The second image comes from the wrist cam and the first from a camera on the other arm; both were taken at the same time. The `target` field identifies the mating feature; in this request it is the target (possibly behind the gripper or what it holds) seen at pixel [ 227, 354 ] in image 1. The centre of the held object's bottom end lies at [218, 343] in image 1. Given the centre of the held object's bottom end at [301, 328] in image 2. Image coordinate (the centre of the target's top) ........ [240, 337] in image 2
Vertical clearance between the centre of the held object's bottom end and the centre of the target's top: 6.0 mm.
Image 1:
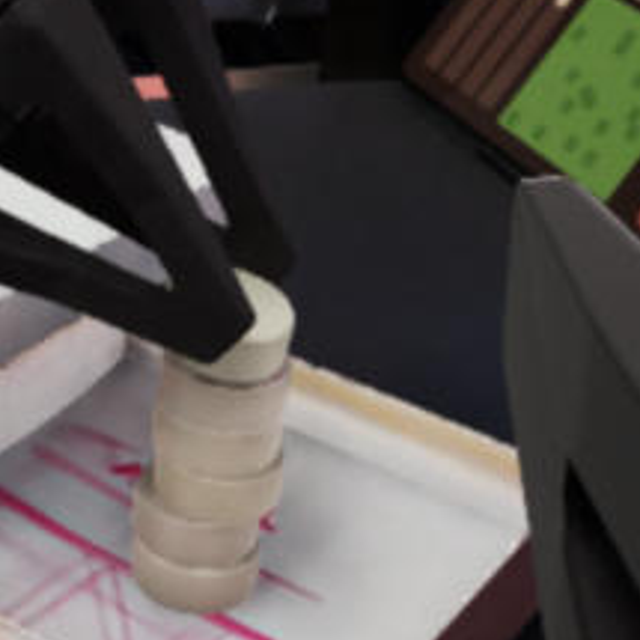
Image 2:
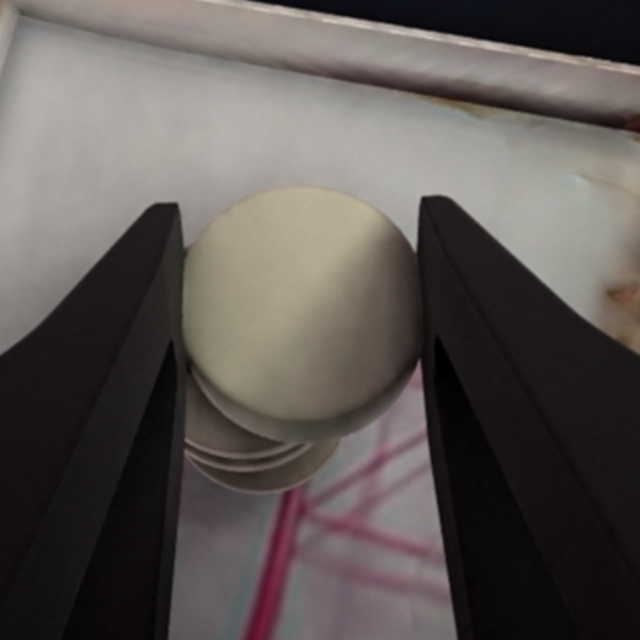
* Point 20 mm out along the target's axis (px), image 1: [236, 266]
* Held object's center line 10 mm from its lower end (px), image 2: [300, 295]
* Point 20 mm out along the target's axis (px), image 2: [229, 305]
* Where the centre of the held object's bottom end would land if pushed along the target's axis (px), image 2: [301, 336]
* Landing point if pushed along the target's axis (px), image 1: [215, 370]

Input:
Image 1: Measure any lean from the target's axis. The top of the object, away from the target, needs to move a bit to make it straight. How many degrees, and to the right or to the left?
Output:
9° to the left

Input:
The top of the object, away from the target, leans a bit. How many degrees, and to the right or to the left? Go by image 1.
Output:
9° to the right

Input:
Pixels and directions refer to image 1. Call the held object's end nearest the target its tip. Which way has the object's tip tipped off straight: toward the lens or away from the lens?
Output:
Away from the lens, by 3°.

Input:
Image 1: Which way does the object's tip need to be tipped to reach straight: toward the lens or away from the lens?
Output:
Toward the lens, by 3°.

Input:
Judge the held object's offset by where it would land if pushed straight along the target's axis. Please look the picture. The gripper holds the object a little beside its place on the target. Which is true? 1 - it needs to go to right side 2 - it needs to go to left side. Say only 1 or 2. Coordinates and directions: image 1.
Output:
1

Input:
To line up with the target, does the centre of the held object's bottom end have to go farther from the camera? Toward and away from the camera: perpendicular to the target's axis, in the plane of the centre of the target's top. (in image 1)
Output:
Yes

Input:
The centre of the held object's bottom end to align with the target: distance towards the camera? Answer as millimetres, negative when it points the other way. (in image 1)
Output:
-6.9

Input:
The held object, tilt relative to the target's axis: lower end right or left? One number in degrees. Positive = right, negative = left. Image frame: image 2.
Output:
0

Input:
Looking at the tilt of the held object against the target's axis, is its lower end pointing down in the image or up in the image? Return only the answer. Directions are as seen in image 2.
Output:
Down

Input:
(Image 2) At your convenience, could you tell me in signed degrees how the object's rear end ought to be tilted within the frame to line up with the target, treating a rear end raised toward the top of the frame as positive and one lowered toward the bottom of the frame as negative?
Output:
-10°
